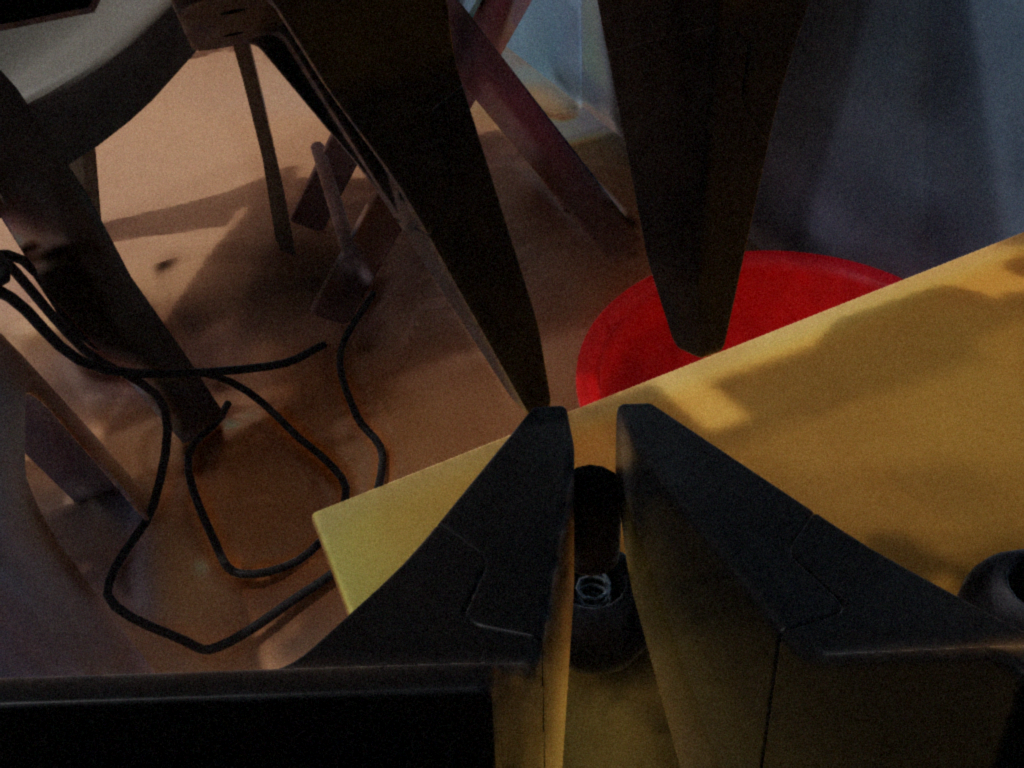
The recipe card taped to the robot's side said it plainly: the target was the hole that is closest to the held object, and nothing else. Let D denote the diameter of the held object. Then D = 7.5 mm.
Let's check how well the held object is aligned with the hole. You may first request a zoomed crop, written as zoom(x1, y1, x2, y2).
zoom(490, 420, 690, 620)
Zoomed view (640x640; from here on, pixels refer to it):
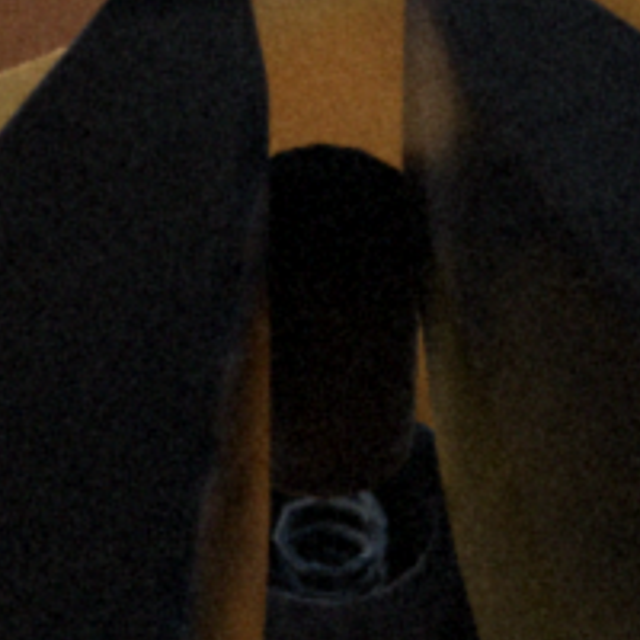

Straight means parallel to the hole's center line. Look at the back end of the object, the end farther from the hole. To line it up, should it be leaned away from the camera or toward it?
Toward it

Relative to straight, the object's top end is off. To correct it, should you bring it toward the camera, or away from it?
toward

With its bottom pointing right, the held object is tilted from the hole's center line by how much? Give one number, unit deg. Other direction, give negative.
-4

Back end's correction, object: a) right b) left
b

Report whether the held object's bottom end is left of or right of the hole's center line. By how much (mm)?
0.2 mm left

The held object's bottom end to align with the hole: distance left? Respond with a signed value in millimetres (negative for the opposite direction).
-0.2

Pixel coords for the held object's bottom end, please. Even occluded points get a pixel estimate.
(321, 439)

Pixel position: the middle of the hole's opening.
(329, 505)

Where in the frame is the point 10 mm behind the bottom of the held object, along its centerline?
(324, 250)

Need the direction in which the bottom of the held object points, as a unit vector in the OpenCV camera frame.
[0.03, 0.85, 0.52]

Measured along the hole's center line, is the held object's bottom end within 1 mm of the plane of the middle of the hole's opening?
No

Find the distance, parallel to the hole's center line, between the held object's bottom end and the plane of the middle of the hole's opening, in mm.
5.2 mm

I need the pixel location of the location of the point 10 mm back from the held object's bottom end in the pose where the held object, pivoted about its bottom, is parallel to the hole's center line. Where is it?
(311, 283)

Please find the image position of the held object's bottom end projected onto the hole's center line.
(324, 431)

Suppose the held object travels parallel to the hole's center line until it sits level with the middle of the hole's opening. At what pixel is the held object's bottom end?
(325, 513)
